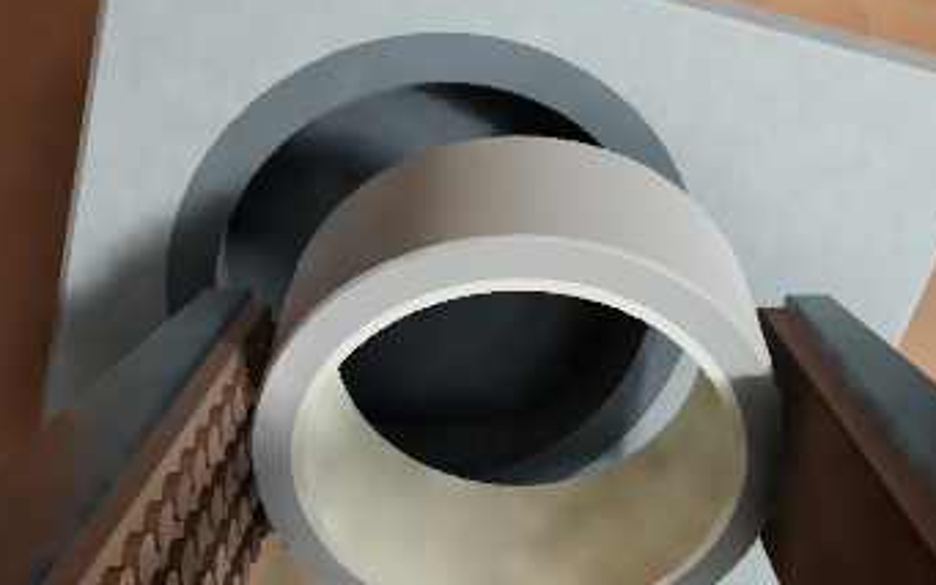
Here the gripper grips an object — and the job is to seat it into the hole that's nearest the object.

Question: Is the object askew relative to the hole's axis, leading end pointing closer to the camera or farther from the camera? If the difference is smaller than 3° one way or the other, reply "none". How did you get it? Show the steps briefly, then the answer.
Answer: Leading end at [518, 345]
10 mm back along its center line: [518, 409]
If it were straight, that would be at [532, 398]
The difference has a component of 8.6 px farther from the camera
At about 9.36 px/mm, that's 8.6 / 9.36 = 0.9 mm
Its rear end leans asin(0.9 / 10) = 5° that way, so its leading end points closer to the camera
So: closer
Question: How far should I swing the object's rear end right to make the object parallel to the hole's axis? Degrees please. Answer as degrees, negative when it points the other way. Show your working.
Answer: Leading end at [518, 345]
10 mm back along its center line: [518, 409]
If it were straight, that would be at [532, 398]
The difference has a component of 16.2 px left
At about 10.99 px/mm, that's 16.2 / 10.99 = 1.5 mm
Its rear end leans asin(1.5 / 10) = 9° that way, so its leading end points right
So: 9
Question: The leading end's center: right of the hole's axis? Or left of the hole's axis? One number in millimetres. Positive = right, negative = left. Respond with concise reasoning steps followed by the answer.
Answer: Leading end at [518, 345], hole at [440, 296]
Gap along the axis ≈ 11.0 mm
Pushed straight in, it lands at [504, 297]
Its miss has a component of 61.9 px right
Scale that way ≈ 9.36 px/mm
Offset = 61.9 / 9.36 = 6.6 mm
So: 6.6
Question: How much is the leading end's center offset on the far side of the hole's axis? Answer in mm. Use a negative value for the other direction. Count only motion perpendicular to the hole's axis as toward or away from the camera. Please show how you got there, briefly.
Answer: Leading end at [518, 345], hole at [440, 296]
Gap along the axis ≈ 11.0 mm
Pushed straight in, it lands at [504, 297]
Its miss has a component of 14.7 px farther from the camera
Scale that way ≈ 8.37 px/mm
Offset = 14.7 / 8.37 = 1.8 mm
So: 1.8
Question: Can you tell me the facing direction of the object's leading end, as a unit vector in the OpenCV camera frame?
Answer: [0.00, -0.51, 0.86]
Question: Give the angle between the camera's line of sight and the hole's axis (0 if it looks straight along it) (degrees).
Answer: 26°
